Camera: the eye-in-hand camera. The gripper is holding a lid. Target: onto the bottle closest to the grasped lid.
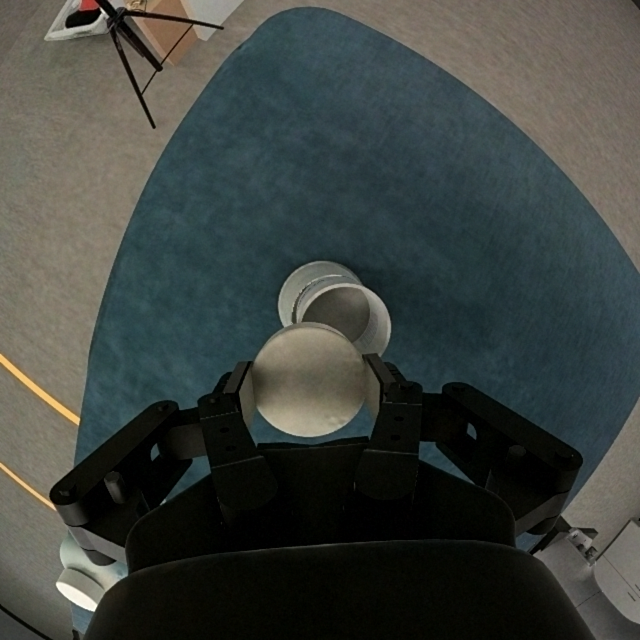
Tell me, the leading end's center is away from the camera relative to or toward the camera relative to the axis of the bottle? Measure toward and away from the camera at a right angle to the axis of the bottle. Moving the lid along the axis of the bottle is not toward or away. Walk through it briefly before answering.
Leading end at (308, 372), bottle at (344, 331)
Gap along the axis ≈ 2.7 mm
Pushed straight on, it lands at (308, 371)
Its miss has a component of 28.5 px away from the camera
Scale that way ≈ 1.85 px/mm
Offset = 28.5 / 1.85 = 15.4 mm
Answer: Away
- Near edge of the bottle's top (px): (332, 284)
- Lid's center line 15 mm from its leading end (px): (309, 382)
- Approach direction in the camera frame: [-0.07, -0.21, 0.97]
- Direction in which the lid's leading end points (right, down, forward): [-0.05, -0.15, 0.99]
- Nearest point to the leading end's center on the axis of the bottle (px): (345, 332)
